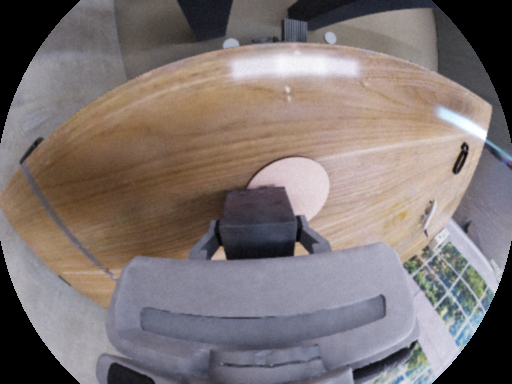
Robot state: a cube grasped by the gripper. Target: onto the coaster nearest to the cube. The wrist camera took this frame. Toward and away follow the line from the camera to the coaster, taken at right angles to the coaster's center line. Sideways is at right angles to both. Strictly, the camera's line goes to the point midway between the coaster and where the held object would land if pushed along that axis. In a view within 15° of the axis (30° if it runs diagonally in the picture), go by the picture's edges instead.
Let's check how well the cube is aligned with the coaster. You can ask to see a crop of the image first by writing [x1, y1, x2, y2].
[150, 100, 380, 330]
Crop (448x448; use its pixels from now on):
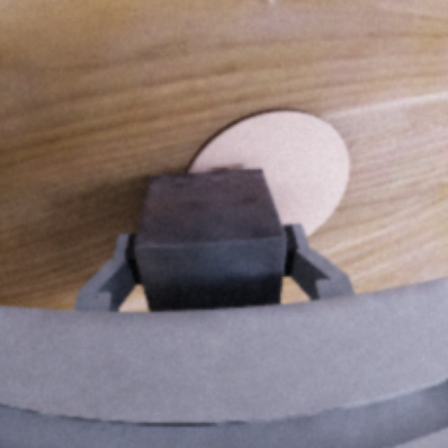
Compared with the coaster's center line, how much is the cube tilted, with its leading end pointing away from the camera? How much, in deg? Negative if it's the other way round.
+11
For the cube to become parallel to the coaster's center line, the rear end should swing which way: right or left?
Right
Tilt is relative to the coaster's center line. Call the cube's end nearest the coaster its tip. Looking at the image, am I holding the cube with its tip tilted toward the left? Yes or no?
No
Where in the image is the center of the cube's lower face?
(209, 219)
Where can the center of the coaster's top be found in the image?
(270, 195)
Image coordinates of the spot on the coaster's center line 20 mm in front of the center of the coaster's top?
(284, 219)
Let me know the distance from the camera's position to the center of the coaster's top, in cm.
18.9 cm
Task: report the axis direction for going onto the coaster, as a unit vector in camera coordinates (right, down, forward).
[-0.20, -0.57, 0.80]
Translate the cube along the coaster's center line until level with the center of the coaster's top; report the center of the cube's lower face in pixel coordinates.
(206, 209)
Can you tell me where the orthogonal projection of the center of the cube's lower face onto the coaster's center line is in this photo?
(276, 205)
